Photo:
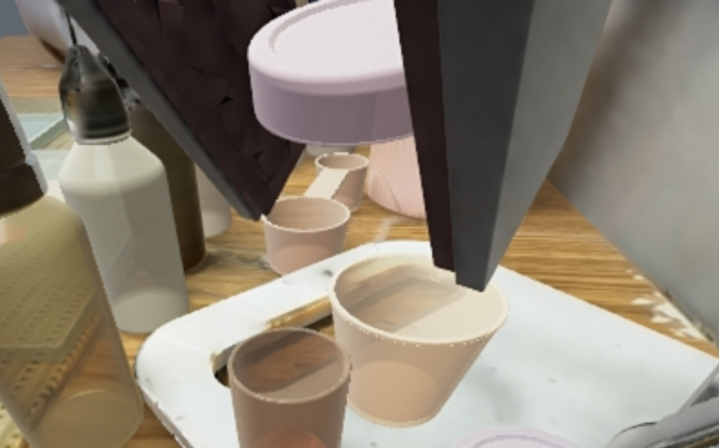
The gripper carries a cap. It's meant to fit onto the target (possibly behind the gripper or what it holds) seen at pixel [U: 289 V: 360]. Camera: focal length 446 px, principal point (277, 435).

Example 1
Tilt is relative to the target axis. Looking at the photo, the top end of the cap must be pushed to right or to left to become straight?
right

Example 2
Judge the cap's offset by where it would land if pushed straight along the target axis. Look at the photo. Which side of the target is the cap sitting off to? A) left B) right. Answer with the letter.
B

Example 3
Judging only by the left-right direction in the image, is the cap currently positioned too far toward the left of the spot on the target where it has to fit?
No

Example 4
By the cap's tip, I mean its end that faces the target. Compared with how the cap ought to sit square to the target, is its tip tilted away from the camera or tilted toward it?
Away from the camera

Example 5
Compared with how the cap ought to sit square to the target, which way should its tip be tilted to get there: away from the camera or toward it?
Toward it

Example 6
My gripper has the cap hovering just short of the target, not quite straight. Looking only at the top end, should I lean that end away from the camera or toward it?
Away from the camera.

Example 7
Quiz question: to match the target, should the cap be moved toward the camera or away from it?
Away from it

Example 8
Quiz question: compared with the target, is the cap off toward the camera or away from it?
Toward it

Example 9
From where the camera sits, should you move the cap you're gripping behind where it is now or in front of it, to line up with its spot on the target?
Behind
